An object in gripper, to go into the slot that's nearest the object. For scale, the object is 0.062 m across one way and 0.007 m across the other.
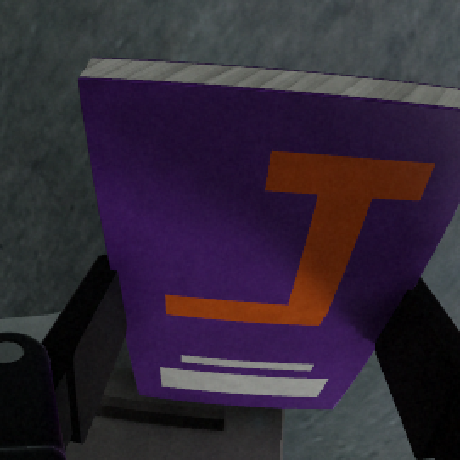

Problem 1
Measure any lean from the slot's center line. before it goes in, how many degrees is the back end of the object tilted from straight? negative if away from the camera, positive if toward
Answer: -5°

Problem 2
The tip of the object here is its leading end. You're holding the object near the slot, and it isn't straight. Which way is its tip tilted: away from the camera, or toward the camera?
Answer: toward

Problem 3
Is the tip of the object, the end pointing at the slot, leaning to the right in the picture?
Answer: No

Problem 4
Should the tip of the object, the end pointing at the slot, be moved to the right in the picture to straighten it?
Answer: Yes

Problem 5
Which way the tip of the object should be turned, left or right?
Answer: It should be turned to the right.

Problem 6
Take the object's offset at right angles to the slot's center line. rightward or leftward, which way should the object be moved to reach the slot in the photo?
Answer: leftward
